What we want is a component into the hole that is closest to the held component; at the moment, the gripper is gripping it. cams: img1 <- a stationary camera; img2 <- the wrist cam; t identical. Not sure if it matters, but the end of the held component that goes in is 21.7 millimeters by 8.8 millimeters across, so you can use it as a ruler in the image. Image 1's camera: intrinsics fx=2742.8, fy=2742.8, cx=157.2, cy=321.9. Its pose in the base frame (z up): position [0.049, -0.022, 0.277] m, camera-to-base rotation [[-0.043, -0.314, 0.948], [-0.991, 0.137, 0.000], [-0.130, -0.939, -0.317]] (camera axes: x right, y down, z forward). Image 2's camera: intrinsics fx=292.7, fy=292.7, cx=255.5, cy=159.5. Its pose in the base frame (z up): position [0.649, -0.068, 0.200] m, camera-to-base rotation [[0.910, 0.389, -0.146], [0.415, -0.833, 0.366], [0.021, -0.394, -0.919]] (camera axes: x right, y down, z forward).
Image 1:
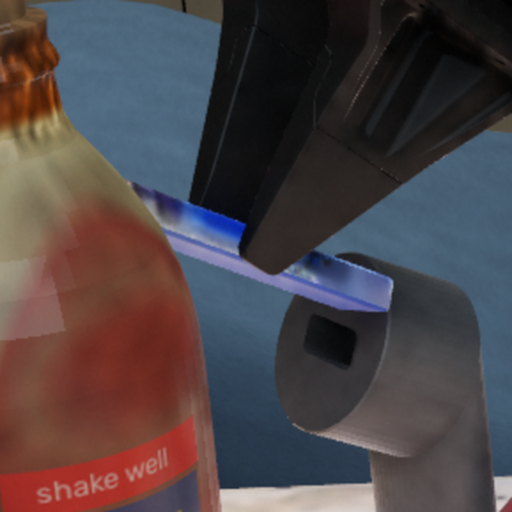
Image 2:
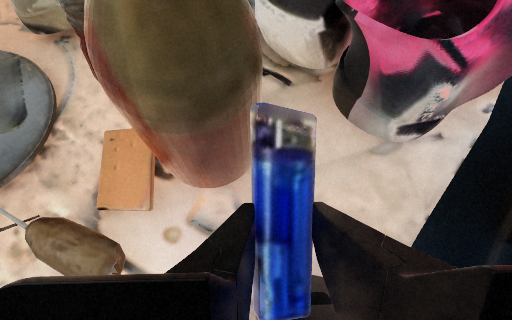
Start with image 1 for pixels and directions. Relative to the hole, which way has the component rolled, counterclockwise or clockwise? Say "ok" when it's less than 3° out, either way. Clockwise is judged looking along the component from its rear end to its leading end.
Counterclockwise

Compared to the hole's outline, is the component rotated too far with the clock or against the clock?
against

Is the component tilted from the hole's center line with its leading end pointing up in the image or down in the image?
Down

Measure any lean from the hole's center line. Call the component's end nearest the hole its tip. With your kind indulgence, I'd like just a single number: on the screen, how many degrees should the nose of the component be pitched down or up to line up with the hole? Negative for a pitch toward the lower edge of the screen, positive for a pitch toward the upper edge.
+2°

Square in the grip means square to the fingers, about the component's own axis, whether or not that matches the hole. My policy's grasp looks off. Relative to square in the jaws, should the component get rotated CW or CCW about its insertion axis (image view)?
CW

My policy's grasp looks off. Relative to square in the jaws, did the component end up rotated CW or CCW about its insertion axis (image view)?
CCW

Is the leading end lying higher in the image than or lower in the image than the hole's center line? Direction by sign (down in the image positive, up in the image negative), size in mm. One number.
-13.4

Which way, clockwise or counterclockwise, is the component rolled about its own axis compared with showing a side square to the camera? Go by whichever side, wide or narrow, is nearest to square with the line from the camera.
Counterclockwise

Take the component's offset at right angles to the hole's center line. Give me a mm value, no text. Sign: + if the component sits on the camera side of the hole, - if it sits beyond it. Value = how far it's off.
13.2

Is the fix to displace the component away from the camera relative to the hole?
Yes
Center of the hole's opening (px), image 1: (329, 341)
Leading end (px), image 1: (369, 295)
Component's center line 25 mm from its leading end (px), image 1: (286, 264)
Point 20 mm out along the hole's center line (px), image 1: (263, 322)
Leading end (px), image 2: (281, 315)
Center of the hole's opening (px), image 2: (305, 298)
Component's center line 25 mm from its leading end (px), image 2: (282, 255)
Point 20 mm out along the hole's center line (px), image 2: (305, 255)
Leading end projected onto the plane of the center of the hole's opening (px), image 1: (376, 297)

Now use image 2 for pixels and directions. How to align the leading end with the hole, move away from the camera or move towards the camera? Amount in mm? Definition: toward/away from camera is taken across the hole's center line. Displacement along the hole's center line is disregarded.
15.9 mm away

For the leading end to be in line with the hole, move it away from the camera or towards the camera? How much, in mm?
15.9 mm away
